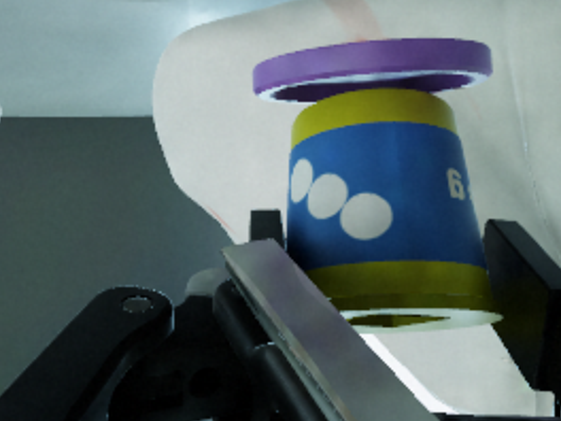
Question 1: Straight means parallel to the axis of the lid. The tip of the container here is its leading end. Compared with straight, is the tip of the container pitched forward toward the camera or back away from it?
The tip is pitched back away from the camera.

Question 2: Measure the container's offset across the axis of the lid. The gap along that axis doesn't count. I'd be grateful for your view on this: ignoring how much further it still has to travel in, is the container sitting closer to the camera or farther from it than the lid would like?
farther
